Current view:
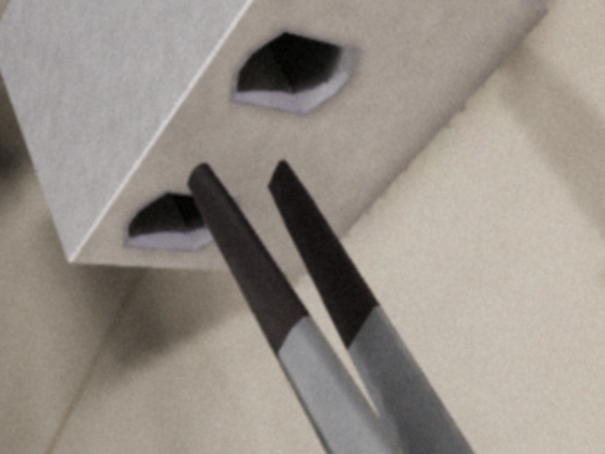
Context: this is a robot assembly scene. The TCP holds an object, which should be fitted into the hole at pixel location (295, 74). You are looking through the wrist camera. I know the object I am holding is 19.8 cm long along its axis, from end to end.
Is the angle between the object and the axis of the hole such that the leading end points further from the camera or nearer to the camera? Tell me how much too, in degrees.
4° further
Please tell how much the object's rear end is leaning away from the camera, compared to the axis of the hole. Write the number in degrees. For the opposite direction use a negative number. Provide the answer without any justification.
-4
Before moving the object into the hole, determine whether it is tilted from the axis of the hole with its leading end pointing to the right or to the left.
left
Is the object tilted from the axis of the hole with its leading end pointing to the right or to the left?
left
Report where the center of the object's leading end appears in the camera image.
(238, 174)
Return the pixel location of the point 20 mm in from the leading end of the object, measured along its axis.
(296, 276)
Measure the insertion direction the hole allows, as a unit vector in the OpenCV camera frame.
[-0.39, -0.79, 0.48]
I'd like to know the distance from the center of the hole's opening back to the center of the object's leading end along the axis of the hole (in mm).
12.6
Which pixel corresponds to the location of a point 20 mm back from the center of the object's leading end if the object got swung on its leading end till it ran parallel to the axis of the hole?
(291, 284)
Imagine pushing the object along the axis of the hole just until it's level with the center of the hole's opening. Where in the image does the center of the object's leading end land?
(208, 112)
